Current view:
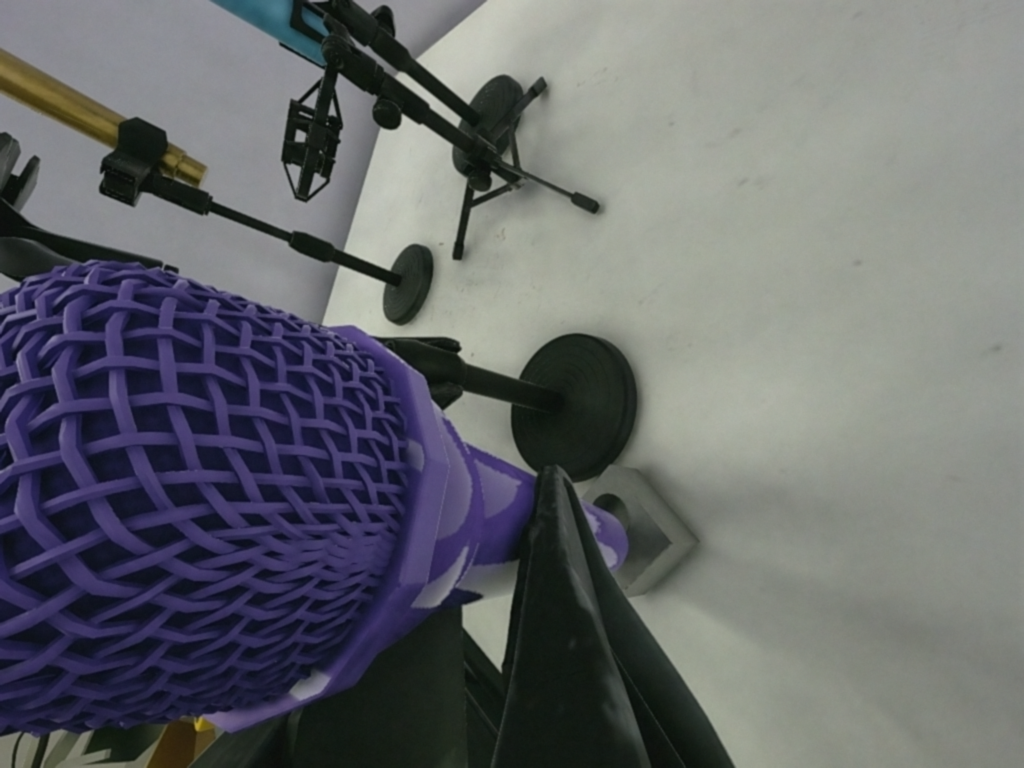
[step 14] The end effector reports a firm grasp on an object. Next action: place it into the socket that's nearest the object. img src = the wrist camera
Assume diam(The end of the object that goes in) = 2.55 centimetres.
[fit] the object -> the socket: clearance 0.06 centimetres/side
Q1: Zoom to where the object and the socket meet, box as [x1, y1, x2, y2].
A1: [570, 460, 730, 620]
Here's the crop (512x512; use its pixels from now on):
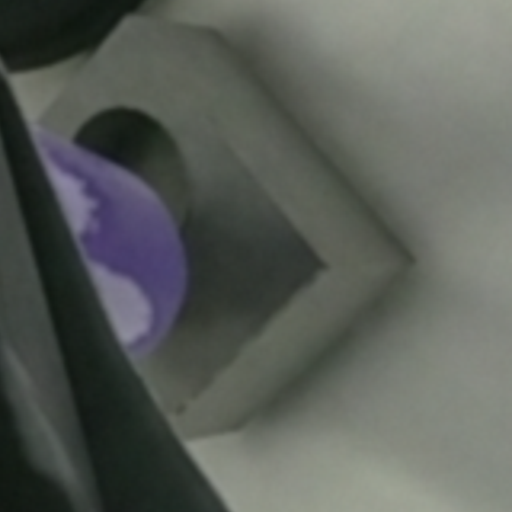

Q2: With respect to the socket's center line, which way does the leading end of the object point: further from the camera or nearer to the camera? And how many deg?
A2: 23.3 degrees further

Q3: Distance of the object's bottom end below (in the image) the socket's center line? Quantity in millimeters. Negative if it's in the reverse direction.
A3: 13.6

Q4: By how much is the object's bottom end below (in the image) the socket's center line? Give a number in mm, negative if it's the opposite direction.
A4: 13.6

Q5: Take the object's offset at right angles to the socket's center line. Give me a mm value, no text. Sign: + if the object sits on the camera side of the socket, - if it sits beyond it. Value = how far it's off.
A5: 4.7

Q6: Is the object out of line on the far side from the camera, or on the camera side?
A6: On the camera side, 4.7 mm.
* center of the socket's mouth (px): [123, 183]
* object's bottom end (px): [111, 266]
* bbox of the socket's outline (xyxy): [62, 106, 188, 262]
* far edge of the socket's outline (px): [63, 185]
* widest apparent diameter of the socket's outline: 157 px
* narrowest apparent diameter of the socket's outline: 124 px
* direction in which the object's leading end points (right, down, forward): [0.40, 0.35, 0.85]
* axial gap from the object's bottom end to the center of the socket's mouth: 12.2 mm
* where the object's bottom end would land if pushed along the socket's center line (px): [152, 264]
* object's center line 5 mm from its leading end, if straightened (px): [93, 267]
